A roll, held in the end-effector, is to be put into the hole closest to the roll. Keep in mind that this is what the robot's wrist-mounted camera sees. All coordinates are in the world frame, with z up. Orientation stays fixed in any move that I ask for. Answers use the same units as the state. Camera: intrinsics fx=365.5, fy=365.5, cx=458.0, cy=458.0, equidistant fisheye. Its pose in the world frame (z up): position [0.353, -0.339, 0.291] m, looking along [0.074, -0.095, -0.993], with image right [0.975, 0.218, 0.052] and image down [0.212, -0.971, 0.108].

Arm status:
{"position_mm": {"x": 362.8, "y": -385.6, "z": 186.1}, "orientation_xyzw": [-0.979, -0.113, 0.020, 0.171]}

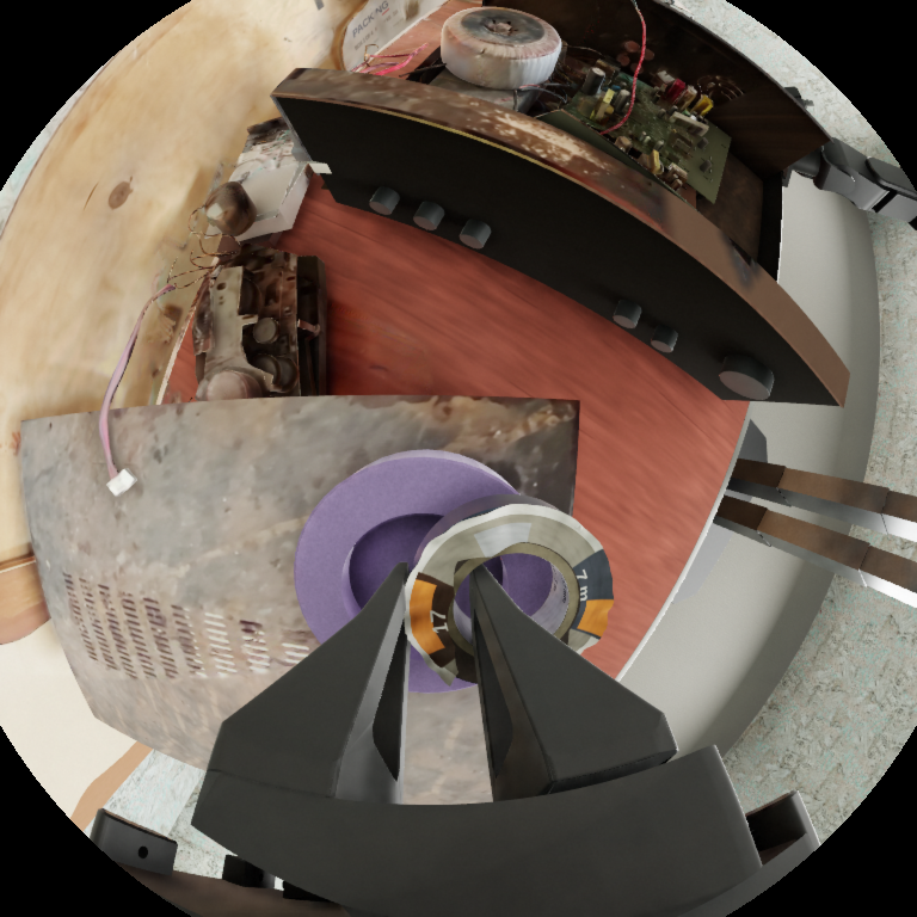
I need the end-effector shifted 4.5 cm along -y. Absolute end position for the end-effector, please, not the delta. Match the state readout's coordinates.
{"x": 362.8, "y": -430.6, "z": 186.1}
